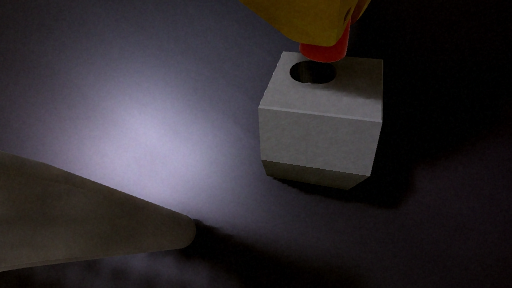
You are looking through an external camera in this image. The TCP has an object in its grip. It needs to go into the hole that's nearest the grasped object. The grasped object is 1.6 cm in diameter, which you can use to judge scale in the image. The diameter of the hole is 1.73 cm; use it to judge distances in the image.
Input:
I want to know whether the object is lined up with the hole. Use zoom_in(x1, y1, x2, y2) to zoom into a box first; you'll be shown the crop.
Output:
zoom_in(280, 10, 380, 110)
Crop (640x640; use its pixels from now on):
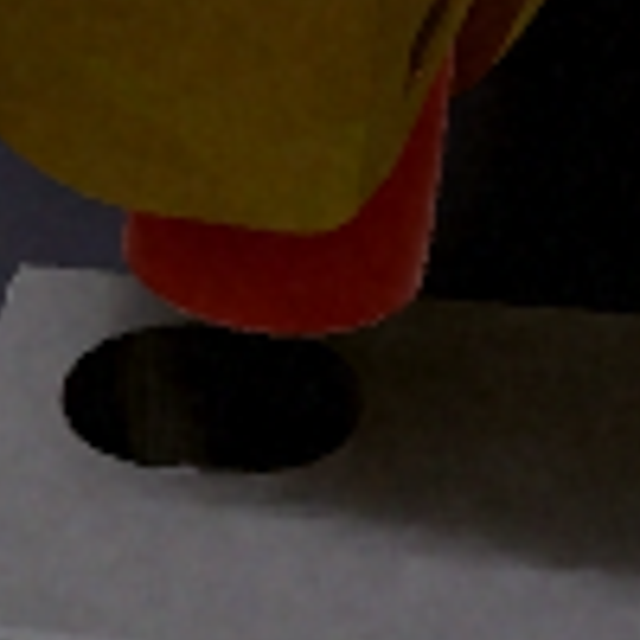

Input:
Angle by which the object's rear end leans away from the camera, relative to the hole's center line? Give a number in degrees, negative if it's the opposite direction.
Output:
-0.4

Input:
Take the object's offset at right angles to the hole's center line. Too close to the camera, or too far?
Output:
Too close.

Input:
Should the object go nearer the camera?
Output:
No

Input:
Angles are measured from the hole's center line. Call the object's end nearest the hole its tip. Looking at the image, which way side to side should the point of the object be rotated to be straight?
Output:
Right

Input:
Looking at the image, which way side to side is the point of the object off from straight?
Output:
Left
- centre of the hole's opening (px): (211, 395)
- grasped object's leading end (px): (270, 264)
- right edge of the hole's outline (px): (369, 401)
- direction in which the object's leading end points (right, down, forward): [-0.03, 0.74, 0.67]
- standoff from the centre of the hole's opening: 10 mm
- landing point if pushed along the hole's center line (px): (257, 429)
